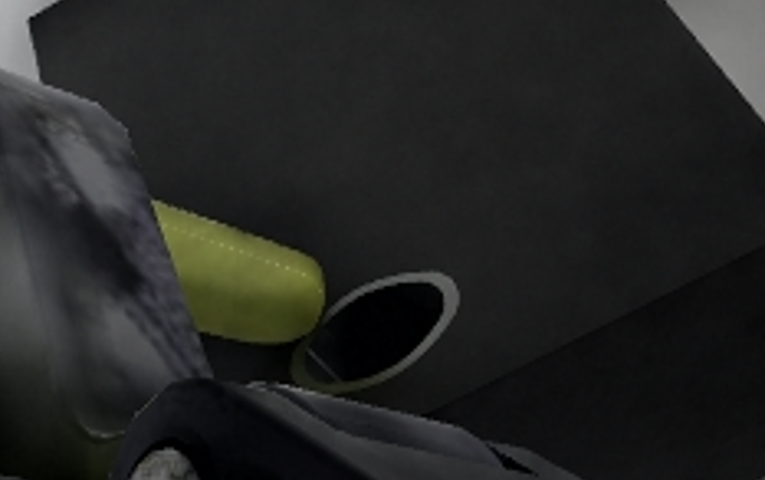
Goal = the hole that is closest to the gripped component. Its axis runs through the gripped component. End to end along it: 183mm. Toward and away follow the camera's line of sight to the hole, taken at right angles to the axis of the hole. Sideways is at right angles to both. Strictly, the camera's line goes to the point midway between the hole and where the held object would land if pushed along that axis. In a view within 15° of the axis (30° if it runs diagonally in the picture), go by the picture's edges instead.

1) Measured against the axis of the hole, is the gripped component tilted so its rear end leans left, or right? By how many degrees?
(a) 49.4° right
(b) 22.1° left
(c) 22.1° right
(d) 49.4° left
b

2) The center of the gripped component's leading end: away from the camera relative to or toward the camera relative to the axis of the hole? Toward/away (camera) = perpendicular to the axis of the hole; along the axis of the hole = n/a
away

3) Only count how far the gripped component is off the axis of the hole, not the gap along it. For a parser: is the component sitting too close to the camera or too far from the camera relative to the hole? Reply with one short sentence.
It is too far from the camera.

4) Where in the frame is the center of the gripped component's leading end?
[301, 305]

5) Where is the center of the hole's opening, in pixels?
[373, 331]

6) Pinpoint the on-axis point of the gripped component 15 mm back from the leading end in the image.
[198, 276]

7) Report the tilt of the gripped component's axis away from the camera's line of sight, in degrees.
45.7°

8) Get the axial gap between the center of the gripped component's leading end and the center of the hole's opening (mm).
2.0 mm

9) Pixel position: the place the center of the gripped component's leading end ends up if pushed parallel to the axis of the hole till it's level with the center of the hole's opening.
[308, 313]

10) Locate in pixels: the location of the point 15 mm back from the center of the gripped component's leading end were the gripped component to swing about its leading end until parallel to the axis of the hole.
[239, 239]
